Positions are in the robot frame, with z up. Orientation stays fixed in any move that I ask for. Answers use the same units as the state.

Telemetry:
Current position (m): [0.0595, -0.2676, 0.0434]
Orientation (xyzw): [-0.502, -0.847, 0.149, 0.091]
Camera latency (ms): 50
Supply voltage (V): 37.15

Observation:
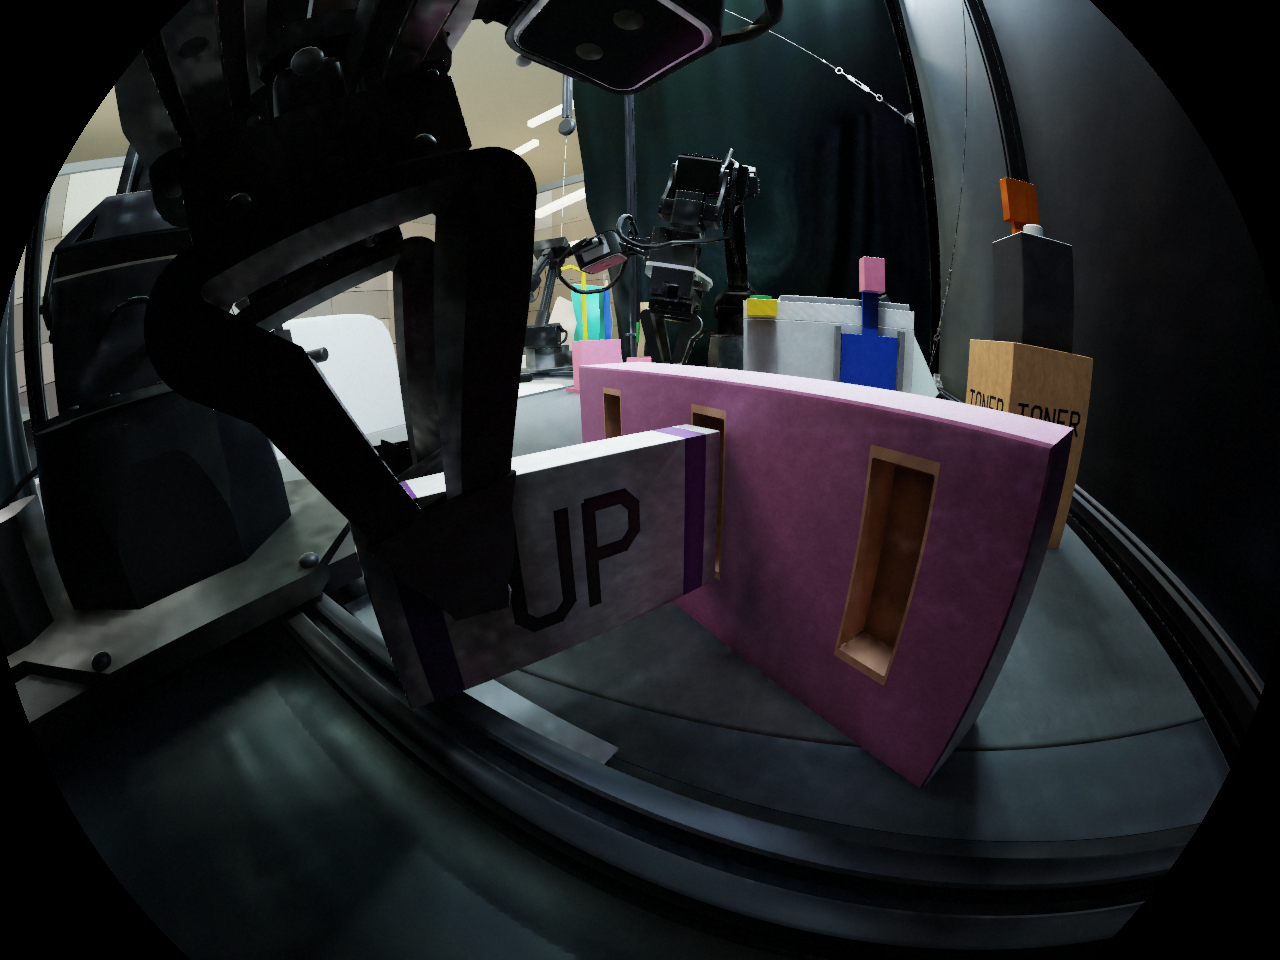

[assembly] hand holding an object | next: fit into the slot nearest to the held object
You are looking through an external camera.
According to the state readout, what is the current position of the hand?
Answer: [0.0595, -0.2676, 0.0434]
